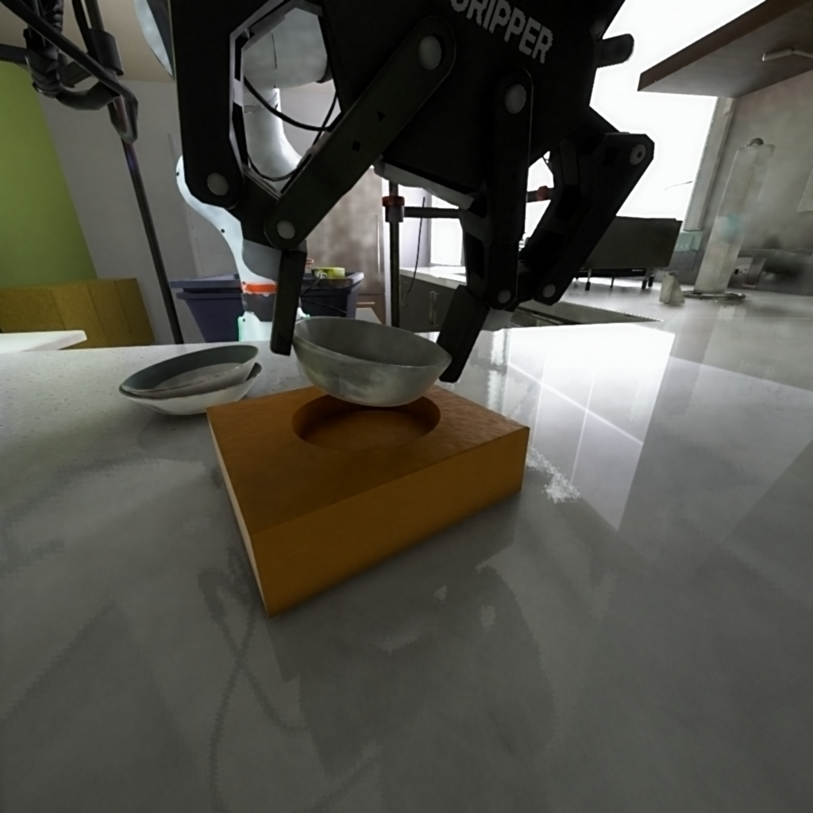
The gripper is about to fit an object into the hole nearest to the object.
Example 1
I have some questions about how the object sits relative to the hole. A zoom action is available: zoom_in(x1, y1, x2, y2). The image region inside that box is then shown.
zoom_in(240, 290, 490, 540)
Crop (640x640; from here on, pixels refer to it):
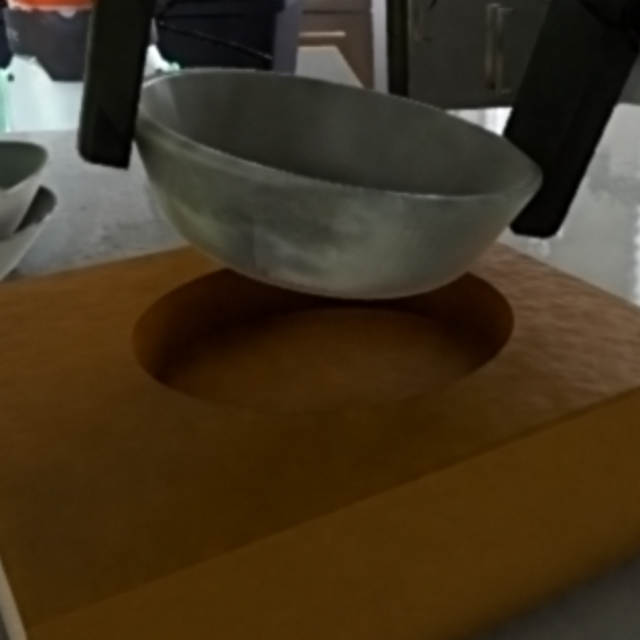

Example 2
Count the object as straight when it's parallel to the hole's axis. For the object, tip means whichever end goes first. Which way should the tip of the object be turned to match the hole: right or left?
Right

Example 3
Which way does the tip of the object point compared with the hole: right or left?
Left

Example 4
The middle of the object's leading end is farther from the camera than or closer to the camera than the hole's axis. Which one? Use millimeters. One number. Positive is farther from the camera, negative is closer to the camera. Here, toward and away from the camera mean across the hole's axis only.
0

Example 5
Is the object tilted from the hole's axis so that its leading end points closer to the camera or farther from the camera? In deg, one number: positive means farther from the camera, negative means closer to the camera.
+2.1
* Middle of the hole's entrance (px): (326, 316)
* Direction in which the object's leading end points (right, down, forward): [-0.22, 0.89, 0.39]
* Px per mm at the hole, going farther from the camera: 2.3
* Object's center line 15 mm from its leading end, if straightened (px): (312, 164)
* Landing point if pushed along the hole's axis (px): (321, 317)
